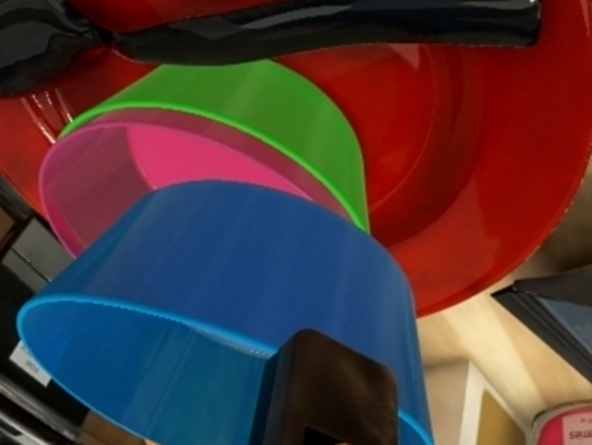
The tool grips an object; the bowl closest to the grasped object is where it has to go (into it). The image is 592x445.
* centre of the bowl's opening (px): x=190, y=260
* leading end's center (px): x=262, y=284
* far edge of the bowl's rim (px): x=171, y=325
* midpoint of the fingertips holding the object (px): x=333, y=365
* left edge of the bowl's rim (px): x=44, y=191
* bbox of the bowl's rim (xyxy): [45, 125, 360, 348]
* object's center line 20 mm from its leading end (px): x=243, y=337
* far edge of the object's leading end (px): x=231, y=339
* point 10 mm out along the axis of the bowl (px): x=179, y=284
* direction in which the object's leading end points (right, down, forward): [0.26, -0.67, 0.69]
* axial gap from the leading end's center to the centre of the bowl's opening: 3.4 mm
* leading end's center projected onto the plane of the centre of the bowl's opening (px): x=265, y=276
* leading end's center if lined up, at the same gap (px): x=187, y=268
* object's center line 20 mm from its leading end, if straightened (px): x=242, y=337
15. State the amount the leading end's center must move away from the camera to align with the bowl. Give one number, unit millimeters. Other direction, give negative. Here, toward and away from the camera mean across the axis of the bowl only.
9.6
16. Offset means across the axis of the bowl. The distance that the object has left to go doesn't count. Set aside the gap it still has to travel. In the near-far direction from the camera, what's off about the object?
It's too near the camera.
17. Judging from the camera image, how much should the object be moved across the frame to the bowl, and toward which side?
24.7 mm toward the left
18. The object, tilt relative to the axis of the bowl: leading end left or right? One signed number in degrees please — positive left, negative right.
1
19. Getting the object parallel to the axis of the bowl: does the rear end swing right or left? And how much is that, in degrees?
1 degree left
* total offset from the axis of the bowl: 26.5 mm
